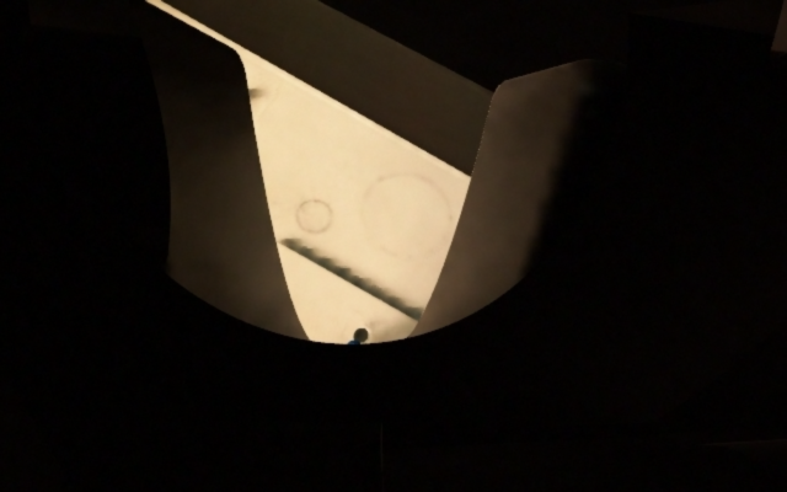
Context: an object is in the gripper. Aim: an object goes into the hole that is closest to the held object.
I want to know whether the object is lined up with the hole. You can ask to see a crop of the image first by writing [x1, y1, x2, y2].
[290, 290, 420, 420]
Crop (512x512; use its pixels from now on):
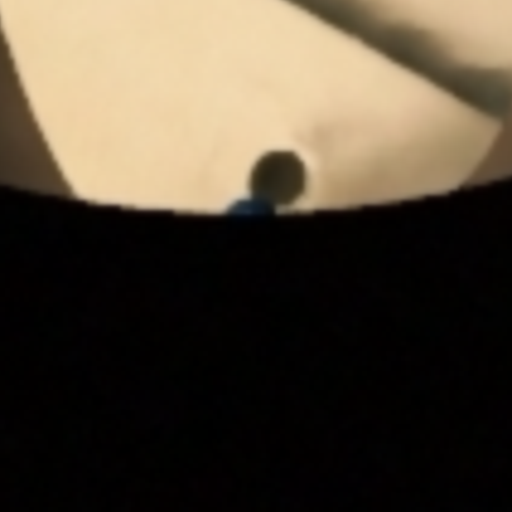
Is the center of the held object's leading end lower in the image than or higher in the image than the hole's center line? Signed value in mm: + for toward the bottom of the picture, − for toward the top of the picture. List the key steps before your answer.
Leading end at [249, 227], hole at [281, 182]
Gap along the axis ≈ 16.3 mm
Pushed straight in, it lands at [247, 216]
Its miss has a component of 34.1 px toward the bottom of the picture
Scale that way ≈ 7.59 px/mm
Offset = 34.1 / 7.59 = 4.5 mm
Final answer: 4.5
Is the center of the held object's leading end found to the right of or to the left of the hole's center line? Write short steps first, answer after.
Leading end at [249, 227], hole at [281, 182]
Gap along the axis ≈ 16.3 mm
Pushed straight in, it lands at [247, 216]
Its miss has a component of 32.3 px left
Scale that way ≈ 7.19 px/mm
Offset = 32.3 / 7.19 = 4.5 mm
Final answer: left
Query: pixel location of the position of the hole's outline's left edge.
[248, 182]
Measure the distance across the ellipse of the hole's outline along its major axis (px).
67
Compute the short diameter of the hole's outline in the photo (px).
63
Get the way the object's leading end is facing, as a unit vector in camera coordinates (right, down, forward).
[-0.16, 0.01, 0.99]
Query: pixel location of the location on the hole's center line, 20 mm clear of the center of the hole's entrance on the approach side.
[287, 190]
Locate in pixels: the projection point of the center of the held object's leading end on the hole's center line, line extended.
[286, 189]
